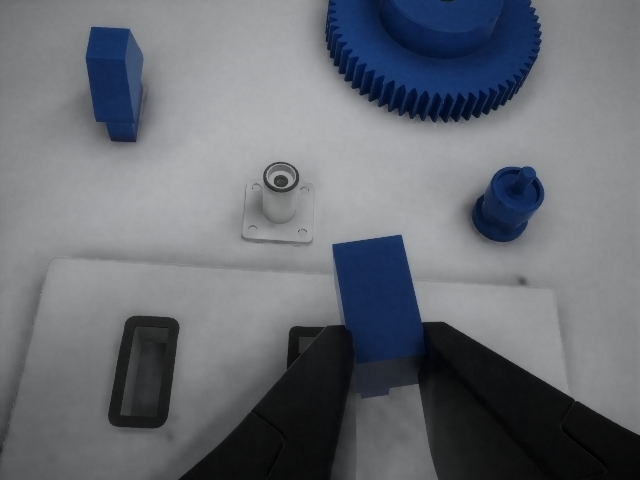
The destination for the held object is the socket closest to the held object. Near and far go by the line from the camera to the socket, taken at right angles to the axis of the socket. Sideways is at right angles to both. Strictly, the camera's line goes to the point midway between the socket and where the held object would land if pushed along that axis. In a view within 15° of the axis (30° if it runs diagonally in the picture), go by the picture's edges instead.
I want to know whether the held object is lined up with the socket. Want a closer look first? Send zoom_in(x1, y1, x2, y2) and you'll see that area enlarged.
zoom_in(270, 220, 500, 450)
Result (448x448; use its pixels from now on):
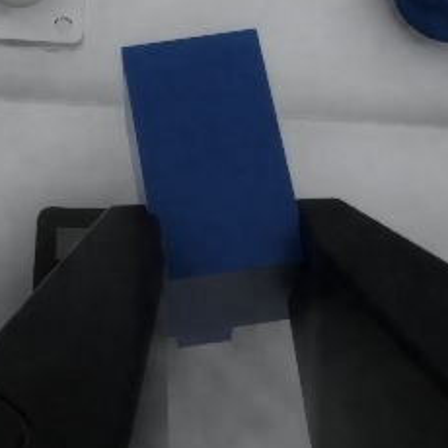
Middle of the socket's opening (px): (97, 308)
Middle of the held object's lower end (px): (201, 255)
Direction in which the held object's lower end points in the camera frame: [0.04, 0.47, 0.88]
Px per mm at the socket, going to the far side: 8.9
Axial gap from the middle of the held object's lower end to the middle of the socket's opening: 13 mm
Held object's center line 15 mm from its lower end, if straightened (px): (227, 203)
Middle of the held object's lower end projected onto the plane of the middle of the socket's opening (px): (182, 294)
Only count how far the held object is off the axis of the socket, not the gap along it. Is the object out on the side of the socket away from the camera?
Yes
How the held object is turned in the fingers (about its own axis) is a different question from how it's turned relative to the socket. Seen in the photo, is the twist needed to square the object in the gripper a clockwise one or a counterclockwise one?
It's a clockwise twist.
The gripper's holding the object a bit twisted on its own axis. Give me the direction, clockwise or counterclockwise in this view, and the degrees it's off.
Counterclockwise, 6°
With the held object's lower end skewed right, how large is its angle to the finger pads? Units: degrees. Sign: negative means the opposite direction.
1
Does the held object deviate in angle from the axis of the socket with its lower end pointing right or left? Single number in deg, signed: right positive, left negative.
7
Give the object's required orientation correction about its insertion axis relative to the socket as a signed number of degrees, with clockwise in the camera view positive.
8°
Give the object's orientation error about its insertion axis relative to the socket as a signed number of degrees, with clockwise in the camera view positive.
-8°
